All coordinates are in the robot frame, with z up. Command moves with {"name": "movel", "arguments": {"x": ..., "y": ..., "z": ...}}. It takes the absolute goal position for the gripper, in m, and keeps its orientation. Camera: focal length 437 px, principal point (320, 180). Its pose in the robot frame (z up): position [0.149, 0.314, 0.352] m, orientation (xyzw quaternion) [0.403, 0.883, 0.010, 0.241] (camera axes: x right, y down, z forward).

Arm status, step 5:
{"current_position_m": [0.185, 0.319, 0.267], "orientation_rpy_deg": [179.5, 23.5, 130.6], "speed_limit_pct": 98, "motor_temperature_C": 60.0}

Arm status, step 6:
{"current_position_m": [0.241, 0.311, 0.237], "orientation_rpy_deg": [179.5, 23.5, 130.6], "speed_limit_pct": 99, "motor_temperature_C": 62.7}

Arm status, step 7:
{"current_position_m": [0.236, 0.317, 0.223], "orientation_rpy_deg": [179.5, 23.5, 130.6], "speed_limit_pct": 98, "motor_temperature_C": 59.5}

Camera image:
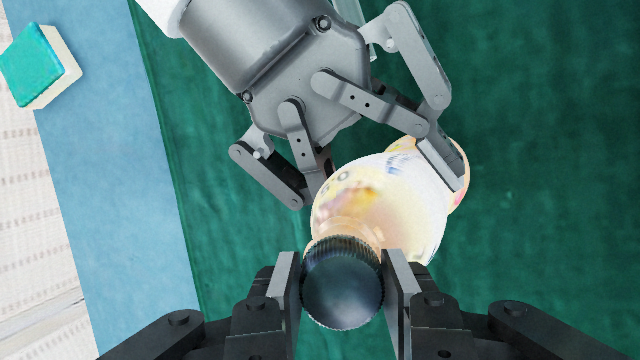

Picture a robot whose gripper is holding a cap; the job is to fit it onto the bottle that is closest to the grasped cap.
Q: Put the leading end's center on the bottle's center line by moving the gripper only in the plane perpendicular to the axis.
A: {"name": "movel", "arguments": {"x": 0.243, "y": 0.312, "z": 0.223}}
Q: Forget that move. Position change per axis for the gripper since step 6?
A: [-0.005, 0.006, -0.014]
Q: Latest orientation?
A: [179.5, 23.5, 130.6]
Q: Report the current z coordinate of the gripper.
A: 0.223
